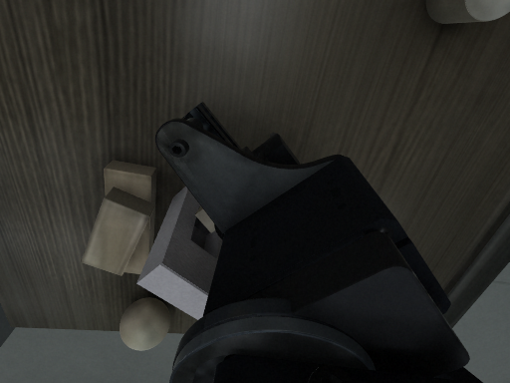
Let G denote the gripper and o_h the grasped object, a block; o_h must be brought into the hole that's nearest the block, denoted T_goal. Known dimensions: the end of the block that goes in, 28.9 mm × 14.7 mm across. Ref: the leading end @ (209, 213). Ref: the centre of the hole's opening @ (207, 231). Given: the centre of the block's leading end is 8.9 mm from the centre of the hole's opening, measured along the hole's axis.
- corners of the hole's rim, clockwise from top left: (199, 206), (220, 224), (216, 259), (190, 239)
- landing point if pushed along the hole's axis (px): (199, 221)
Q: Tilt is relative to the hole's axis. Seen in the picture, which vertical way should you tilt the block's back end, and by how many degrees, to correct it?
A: Up, 4°
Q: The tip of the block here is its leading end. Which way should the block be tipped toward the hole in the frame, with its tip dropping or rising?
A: dropping
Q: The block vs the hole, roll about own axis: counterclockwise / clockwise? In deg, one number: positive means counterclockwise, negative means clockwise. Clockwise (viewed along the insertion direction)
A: -11
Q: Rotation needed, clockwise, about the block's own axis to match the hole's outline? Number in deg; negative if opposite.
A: -11
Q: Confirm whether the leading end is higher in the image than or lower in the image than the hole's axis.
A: higher
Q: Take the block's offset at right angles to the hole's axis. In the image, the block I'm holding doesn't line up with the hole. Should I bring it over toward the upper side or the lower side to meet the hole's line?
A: lower
